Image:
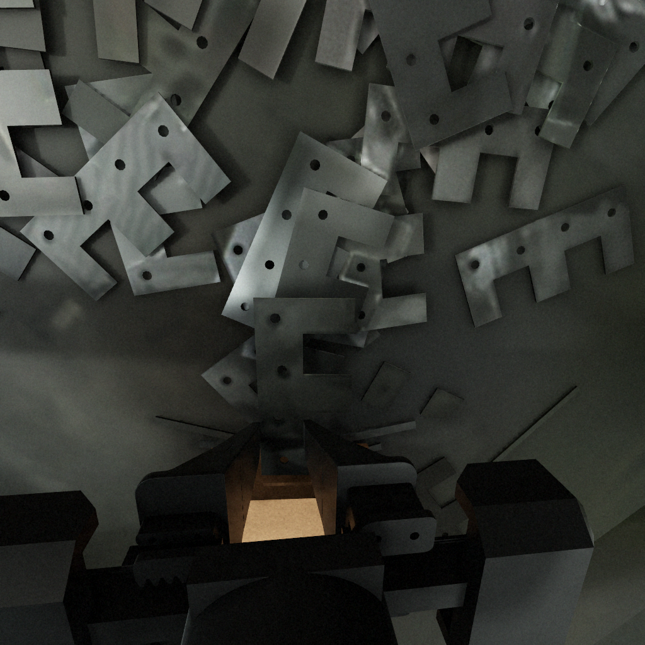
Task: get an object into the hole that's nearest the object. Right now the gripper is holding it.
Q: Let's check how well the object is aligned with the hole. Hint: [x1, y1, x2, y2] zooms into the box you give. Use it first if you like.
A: [190, 260, 480, 550]
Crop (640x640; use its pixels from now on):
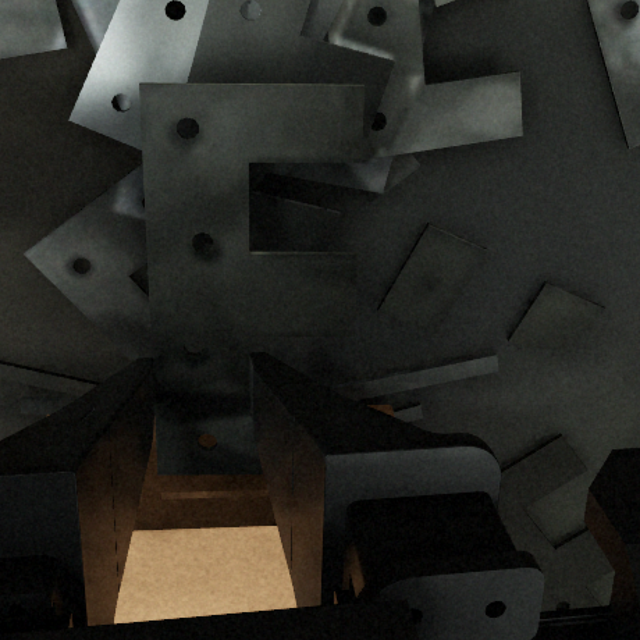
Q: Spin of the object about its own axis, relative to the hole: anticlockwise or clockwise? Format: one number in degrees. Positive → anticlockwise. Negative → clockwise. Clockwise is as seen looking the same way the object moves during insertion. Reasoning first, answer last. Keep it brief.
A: Across its leading end, its midline runs from (158, 473) to (348, 473)
Matched to the hole, that would run from (157, 477) to (347, 469)
So it's rolled about 3° clockwise
Final answer: -3
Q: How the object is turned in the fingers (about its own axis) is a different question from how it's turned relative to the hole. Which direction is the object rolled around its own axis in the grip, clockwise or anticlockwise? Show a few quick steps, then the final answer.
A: Across its leading end, its midline runs from (158, 473) to (348, 473)
Square in the fingers, that would run from (157, 480) to (347, 466)
So it's rolled about 6° clockwise
Final answer: Clockwise
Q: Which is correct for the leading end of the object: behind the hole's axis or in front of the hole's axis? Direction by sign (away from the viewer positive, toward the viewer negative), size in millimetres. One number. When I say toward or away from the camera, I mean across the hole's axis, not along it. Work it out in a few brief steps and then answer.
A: Leading end at (253, 473), hole at (254, 493)
Gap along the axis ≈ 11.5 mm
Pushed straight in, it lands at (252, 508)
Its miss has a component of 15.7 px toward the viewer
Scale that way ≈ 2.87 px/mm
Offset = 15.7 / 2.87 = 5.5 mm
Final answer: -5.5
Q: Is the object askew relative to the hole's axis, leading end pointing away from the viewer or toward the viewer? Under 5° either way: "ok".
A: ok
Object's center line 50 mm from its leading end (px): (252, 298)
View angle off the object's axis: 49°
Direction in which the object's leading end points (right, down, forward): [-0.01, 0.95, 0.30]
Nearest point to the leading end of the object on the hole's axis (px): (254, 458)
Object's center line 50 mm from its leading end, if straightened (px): (256, 300)
